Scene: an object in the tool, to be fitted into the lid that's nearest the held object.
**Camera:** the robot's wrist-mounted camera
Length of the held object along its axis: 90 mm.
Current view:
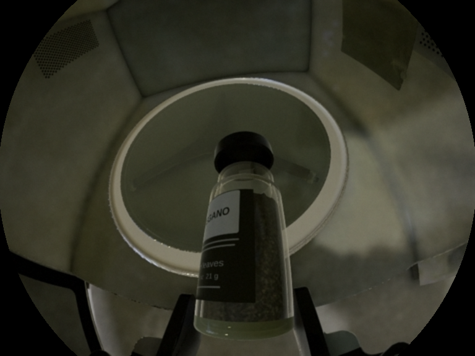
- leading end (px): (245, 182)
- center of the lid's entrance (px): (244, 164)
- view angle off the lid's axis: 50°
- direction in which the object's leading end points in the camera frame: [0.03, -0.72, 0.69]
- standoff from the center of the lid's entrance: 16.5 mm
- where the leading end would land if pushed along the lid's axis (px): (243, 163)

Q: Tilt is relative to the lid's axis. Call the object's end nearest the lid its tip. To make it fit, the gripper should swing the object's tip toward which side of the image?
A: Left

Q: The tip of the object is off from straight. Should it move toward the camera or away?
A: toward

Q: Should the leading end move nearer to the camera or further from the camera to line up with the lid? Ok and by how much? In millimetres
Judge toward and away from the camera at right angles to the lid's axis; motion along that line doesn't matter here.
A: 0.5 mm further
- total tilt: 10°
